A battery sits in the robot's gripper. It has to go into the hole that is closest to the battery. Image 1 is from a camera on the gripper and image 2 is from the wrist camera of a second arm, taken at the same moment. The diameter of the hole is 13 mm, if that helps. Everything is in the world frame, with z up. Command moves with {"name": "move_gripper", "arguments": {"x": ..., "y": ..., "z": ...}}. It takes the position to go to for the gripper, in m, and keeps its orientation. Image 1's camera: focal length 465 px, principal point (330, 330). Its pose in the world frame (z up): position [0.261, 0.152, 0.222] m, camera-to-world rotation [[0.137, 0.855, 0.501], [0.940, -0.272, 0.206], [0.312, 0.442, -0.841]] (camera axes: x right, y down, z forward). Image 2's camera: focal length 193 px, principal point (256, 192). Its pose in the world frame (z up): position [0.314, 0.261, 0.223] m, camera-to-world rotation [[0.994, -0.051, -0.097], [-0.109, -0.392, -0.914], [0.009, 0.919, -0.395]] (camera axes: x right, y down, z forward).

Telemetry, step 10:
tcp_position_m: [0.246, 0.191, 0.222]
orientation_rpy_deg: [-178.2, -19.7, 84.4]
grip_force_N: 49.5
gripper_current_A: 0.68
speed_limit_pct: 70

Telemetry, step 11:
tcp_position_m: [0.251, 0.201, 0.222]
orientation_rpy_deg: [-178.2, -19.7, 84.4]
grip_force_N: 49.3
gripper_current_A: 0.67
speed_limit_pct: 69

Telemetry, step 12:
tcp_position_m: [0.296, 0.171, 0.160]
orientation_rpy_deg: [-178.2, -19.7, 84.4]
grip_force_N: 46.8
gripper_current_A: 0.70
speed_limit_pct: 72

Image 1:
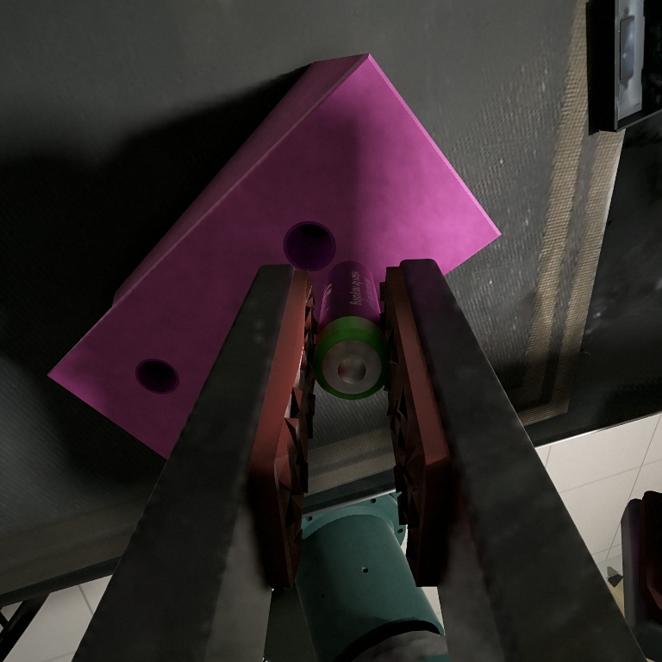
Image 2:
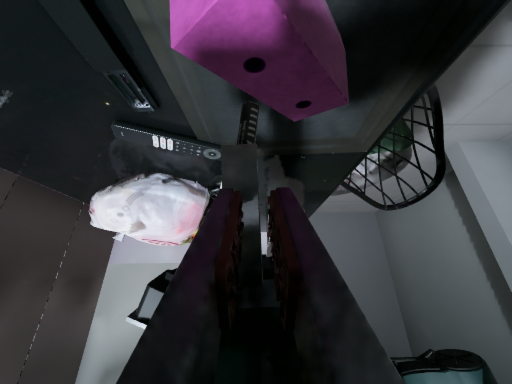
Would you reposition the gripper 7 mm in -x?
{"name": "move_gripper", "arguments": {"x": 0.289, "y": 0.171, "z": 0.160}}

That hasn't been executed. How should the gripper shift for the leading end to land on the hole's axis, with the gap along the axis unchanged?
{"name": "move_gripper", "arguments": {"x": 0.298, "y": 0.160, "z": 0.156}}
